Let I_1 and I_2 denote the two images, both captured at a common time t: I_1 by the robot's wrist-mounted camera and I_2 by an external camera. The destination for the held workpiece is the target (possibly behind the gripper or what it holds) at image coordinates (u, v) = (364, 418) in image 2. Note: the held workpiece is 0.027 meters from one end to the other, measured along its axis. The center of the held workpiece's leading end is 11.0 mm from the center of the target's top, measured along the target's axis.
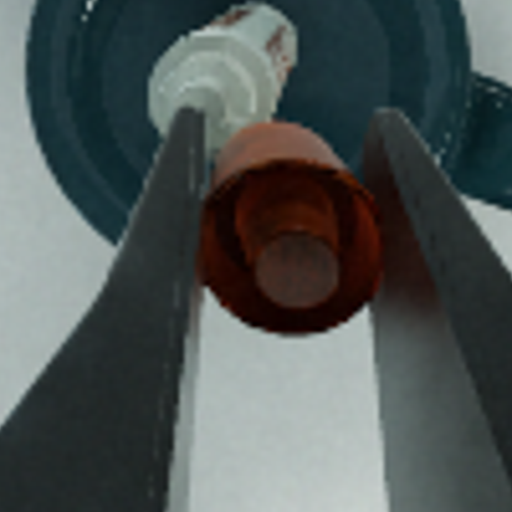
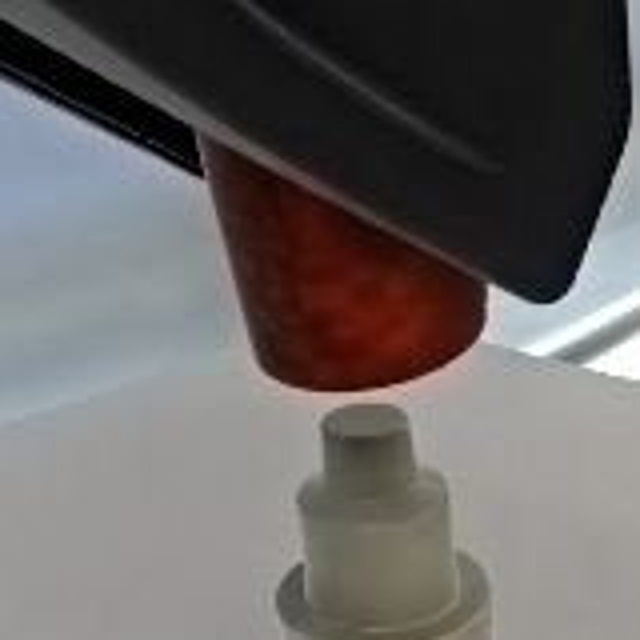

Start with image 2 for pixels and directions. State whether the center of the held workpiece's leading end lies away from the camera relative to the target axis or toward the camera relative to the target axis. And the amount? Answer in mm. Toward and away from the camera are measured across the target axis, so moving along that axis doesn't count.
Toward, 11.5 mm

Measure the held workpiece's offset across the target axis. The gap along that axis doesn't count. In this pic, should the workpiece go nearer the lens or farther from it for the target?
Farther

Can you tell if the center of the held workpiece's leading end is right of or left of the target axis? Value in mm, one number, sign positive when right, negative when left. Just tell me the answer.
0.8

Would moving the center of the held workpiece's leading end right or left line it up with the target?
Left
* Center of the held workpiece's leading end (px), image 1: [277, 182]
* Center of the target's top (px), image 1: [199, 111]
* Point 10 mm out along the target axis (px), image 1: [194, 122]
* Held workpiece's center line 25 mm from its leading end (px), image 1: [280, 269]
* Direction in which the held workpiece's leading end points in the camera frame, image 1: [0.04, -0.34, 0.94]
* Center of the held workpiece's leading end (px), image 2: [371, 333]
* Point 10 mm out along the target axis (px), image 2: [356, 292]
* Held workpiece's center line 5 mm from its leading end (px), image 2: [357, 259]
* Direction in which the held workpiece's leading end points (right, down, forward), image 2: [0.16, 0.97, 0.20]
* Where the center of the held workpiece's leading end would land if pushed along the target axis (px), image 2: [381, 490]
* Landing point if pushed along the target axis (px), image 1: [276, 165]

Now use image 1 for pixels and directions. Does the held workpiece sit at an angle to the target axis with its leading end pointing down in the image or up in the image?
Up

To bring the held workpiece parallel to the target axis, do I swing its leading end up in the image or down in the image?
Down
